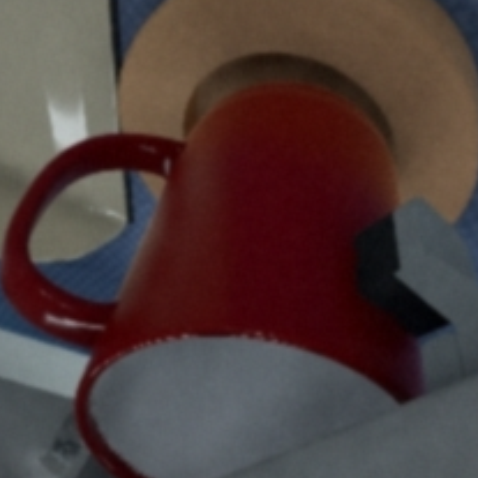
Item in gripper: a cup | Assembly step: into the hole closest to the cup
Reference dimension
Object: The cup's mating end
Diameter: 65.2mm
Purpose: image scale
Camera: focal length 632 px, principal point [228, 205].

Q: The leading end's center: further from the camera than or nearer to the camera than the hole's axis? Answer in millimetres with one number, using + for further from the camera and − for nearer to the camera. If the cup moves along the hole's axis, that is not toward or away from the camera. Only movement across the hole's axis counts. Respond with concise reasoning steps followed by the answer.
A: Leading end at [286, 168], hole at [284, 151]
Gap along the axis ≈ 8.6 mm
Pushed straight in, it lands at [293, 152]
Its miss has a component of 2.5 px nearer to the camera
Scale that way ≈ 2.45 px/mm
Offset = 2.5 / 2.45 = 1.0 mm
So: -1.0
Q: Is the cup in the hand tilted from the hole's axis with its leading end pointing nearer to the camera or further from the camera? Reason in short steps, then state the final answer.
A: Leading end at [286, 168]
50 mm back along its center line: [270, 283]
If it were straight, that would be at [239, 287]
The difference has a component of 13.6 px nearer to the camera
At about 2.5 px/mm, that's 13.6 / 2.5 = 5.4 mm
Its back end leans asin(5.4 / 50) = 6° that way, so its leading end points further from the camera
So: Further
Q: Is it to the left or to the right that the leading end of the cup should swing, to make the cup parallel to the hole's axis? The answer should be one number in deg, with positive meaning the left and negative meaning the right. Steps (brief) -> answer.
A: Leading end at [286, 168]
50 mm back along its center line: [270, 283]
If it were straight, that would be at [239, 287]
The difference has a component of 27.2 px to the right
At about 4.0 px/mm, that's 27.2 / 4.0 = 6.8 mm
Its back end leans asin(6.8 / 50) = 8° that way, so its leading end points to the left
So: -8
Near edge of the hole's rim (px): [320, 62]
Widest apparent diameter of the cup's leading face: 199 px
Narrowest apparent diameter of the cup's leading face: 163 px
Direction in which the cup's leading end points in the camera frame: [0.15, -0.62, 0.77]
